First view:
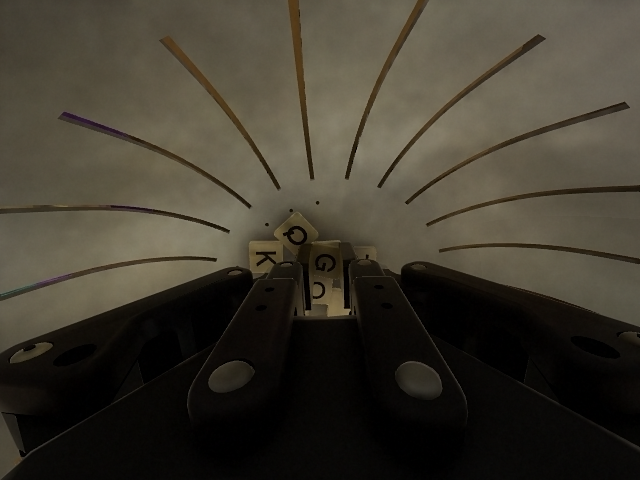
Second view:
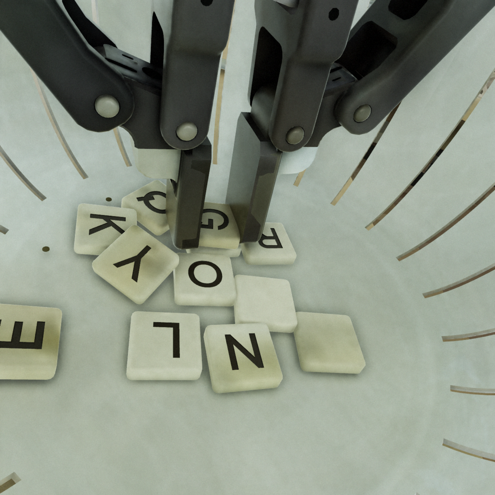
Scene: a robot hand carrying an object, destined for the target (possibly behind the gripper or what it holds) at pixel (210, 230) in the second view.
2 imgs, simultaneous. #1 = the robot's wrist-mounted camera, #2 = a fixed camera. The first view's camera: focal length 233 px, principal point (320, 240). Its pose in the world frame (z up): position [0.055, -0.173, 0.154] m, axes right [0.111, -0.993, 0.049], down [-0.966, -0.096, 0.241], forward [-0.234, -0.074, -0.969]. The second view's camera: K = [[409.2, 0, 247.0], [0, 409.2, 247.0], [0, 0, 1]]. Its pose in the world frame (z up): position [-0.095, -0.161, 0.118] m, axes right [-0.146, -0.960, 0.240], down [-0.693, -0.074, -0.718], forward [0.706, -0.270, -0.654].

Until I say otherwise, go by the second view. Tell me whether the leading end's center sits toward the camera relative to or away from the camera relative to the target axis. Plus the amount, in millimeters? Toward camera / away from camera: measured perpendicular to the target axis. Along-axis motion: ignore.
0.5 mm toward

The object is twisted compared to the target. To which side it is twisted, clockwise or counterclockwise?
Clockwise

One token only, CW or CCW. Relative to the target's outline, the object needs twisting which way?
CCW

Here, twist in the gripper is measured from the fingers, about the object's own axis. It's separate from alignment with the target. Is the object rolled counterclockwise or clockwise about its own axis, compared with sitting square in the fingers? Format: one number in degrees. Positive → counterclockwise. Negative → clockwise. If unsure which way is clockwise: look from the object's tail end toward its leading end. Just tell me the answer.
-13

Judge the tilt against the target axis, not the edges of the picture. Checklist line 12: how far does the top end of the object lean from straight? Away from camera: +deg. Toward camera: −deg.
-3°

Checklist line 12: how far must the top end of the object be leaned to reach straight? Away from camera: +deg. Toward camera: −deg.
3°

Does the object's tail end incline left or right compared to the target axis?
Left

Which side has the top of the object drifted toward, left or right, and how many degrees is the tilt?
Left, 3°

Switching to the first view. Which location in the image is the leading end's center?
(325, 259)

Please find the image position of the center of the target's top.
(326, 258)

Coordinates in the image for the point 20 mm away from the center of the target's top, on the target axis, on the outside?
(329, 270)

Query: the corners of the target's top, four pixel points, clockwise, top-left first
(308, 243), (341, 241), (342, 272), (311, 274)

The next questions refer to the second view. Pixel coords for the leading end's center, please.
(210, 228)

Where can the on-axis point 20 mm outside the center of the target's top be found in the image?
(222, 184)

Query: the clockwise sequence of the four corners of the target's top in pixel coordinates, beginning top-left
(179, 213), (228, 213), (243, 248), (190, 250)

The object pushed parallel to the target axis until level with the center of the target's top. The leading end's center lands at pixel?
(210, 231)

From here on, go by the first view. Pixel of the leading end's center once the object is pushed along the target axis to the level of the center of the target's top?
(325, 258)
